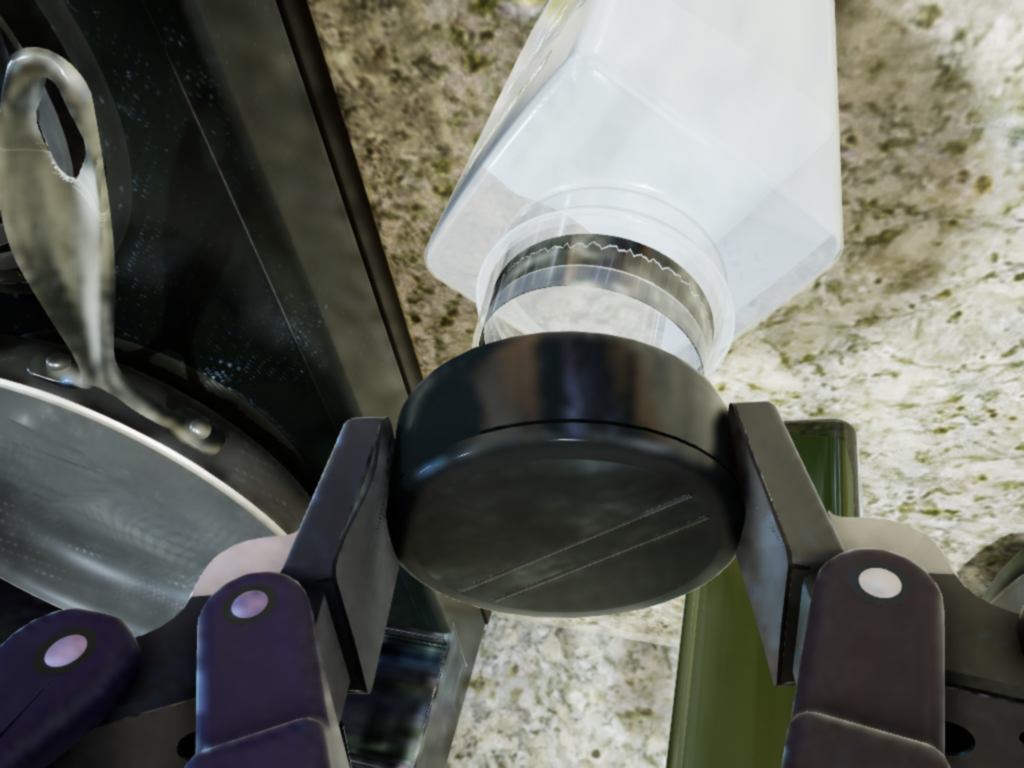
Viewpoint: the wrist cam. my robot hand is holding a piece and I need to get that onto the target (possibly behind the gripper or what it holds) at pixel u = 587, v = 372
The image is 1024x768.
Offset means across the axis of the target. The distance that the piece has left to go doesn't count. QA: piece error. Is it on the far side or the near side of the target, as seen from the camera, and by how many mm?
Near side, 14 mm

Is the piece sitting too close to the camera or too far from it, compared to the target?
Too close

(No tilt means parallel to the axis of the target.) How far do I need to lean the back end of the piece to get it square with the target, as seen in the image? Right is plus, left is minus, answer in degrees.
-13°

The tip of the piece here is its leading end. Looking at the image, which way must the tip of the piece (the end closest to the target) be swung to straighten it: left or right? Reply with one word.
right
